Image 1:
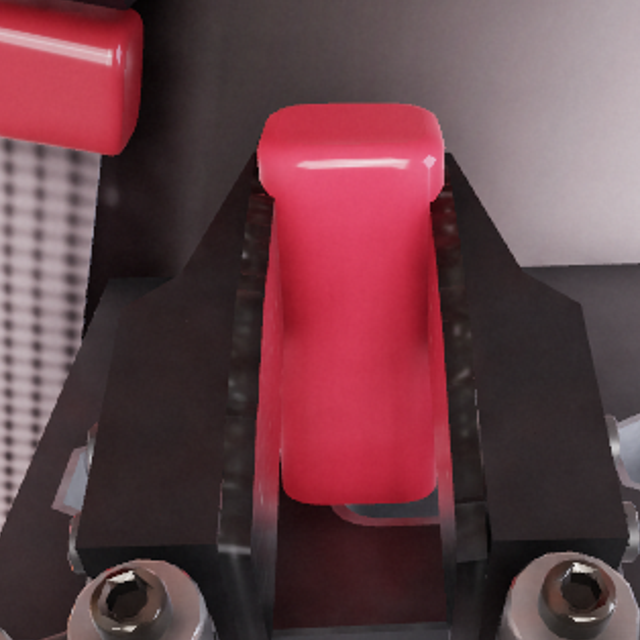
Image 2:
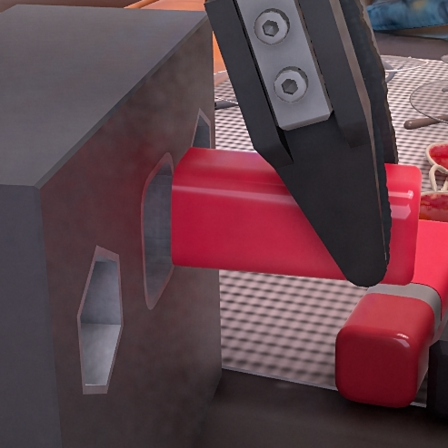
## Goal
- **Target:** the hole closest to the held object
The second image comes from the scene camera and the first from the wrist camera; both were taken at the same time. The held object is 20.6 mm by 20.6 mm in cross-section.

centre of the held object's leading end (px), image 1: (360, 458)
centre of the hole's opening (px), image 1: (420, 463)
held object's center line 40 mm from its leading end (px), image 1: (352, 174)
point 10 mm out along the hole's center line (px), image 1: (421, 404)
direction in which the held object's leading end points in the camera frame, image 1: [0.00, 0.86, 0.51]
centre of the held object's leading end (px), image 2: (183, 205)
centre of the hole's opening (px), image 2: (159, 229)
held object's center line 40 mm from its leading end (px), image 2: (387, 222)
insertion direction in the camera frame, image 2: [-1.00, -0.04, 0.05]
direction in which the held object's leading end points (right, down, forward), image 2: [-1.00, -0.09, 0.04]
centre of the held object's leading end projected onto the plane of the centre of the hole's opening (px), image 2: (169, 204)
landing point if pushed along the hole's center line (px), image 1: (360, 474)

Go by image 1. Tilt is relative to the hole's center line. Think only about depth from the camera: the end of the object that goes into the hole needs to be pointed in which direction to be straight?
Away from the camera

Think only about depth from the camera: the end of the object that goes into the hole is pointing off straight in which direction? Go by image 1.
Toward the camera

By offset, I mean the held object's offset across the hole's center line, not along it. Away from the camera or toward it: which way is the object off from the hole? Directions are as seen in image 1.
toward

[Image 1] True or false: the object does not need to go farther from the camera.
False

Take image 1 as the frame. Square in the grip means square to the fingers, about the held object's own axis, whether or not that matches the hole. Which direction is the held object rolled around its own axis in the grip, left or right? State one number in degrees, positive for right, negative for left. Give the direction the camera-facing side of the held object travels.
-1

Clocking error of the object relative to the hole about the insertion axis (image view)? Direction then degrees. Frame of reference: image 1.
CW 2 deg

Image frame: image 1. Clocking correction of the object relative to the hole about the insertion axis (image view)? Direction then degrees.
CCW 2 deg

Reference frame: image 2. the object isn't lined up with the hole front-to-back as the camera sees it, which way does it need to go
forward, toward the camera

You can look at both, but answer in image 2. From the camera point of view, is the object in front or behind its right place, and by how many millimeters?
Behind, 7.2 mm
